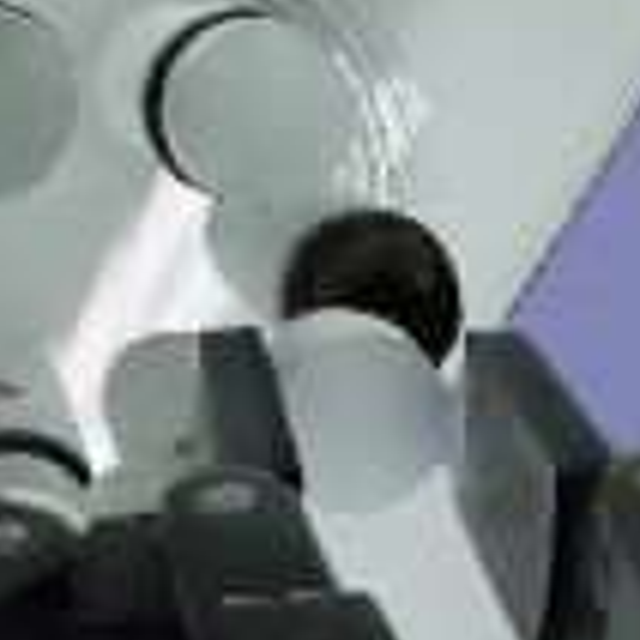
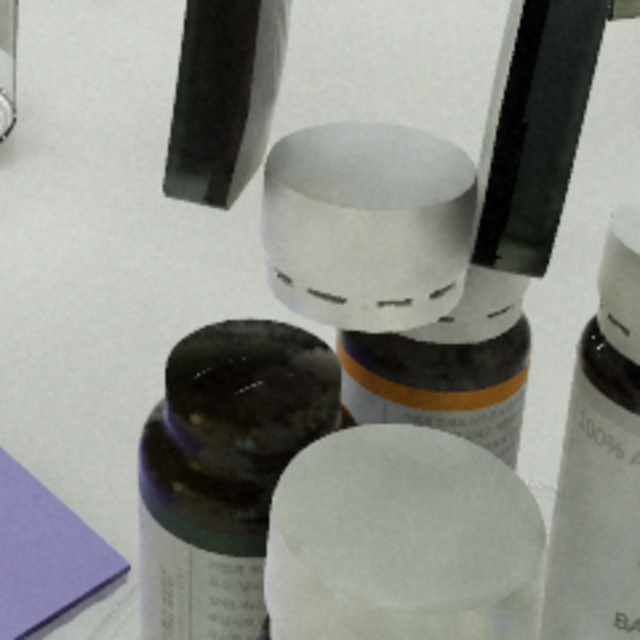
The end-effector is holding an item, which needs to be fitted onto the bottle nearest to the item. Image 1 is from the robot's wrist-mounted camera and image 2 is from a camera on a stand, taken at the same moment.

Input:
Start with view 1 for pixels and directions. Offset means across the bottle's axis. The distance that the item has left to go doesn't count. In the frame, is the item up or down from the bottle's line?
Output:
It's down from the line in the frame.

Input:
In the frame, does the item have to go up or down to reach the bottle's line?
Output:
It has to go up in the frame.
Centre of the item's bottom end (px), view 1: (329, 394)
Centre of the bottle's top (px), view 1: (393, 316)
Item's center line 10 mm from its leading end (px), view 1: (352, 418)
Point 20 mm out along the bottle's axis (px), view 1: (445, 353)
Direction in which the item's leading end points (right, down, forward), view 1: [-0.12, -0.09, 0.99]
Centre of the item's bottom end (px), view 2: (363, 277)
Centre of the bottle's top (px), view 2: (253, 367)
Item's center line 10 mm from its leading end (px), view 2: (369, 192)
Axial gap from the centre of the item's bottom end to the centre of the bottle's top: 0.80 cm
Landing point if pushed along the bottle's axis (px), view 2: (359, 342)
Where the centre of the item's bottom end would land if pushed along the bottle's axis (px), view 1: (313, 378)

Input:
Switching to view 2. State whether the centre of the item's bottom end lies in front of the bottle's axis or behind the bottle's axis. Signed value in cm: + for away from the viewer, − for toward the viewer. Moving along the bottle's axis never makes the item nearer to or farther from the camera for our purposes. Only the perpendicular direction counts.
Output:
0.58
